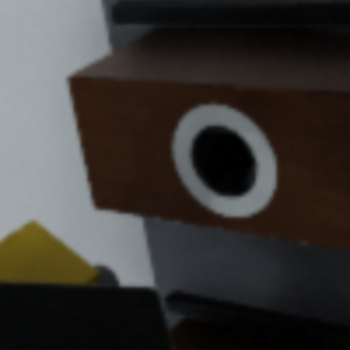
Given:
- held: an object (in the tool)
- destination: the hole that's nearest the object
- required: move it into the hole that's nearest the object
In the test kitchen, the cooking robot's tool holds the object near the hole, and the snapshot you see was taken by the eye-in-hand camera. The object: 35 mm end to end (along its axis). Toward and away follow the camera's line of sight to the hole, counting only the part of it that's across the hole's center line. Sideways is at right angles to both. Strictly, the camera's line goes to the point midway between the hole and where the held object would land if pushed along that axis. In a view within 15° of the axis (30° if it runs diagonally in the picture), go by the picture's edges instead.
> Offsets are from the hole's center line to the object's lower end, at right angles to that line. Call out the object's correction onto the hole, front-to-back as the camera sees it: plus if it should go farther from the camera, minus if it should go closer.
-9.9 mm
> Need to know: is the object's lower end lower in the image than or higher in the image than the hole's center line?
Lower
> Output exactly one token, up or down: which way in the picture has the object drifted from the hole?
down
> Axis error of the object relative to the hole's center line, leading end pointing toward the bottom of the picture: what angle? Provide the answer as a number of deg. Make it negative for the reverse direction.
1
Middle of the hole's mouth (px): (223, 162)
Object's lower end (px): (106, 281)
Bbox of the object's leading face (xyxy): [88, 260, 124, 301]
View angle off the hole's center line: 41 degrees
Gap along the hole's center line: 16.5 mm
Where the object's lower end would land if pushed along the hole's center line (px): (188, 217)
